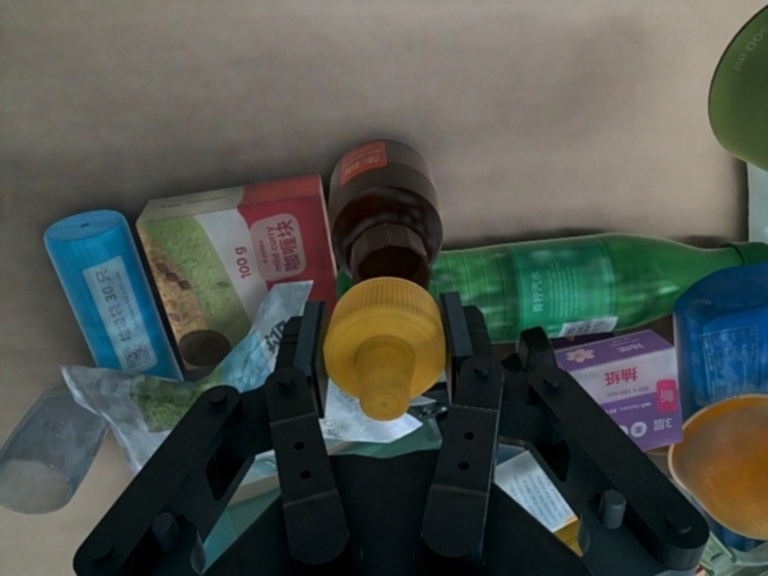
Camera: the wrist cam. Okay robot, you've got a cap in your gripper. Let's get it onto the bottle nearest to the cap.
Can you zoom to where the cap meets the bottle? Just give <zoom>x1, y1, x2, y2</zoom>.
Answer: <zoom>240, 150, 550, 460</zoom>
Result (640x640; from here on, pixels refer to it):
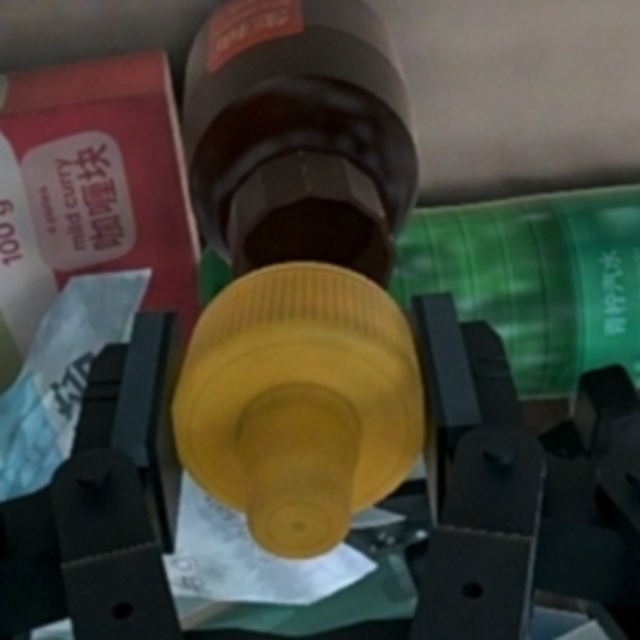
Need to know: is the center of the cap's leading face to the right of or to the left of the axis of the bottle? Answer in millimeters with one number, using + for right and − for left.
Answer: -5.6
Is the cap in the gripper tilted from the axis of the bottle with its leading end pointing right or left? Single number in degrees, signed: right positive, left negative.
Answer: 4.5
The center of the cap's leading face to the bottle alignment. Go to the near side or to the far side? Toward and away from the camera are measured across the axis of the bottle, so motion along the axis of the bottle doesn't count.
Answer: far side
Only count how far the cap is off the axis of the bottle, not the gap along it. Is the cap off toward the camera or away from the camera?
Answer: toward the camera
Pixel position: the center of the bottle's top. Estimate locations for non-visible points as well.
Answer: (314, 263)
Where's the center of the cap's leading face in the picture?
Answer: (302, 354)
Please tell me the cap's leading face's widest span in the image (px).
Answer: 222
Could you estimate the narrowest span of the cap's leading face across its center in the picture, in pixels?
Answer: 181
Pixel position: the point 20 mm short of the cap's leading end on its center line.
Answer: (304, 426)
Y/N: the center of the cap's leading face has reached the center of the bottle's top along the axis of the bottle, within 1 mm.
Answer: no
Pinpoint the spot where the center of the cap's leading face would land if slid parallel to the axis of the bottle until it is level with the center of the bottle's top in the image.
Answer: (278, 218)
